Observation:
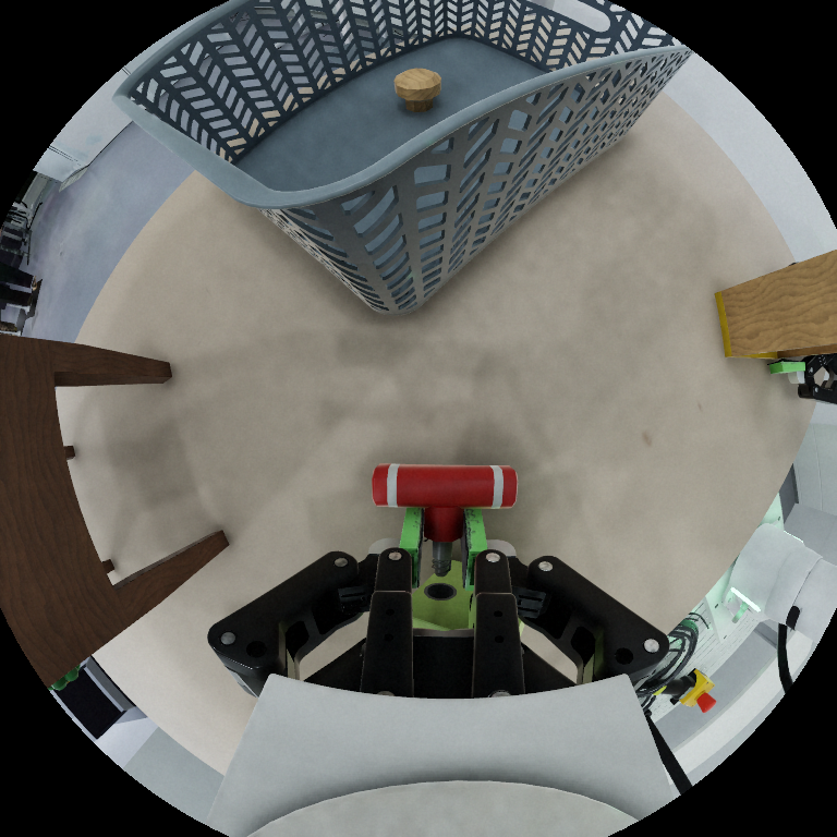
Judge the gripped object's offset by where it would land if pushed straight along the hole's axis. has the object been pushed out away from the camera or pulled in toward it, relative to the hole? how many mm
pushed out away from the camera, 2 mm

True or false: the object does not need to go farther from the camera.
True
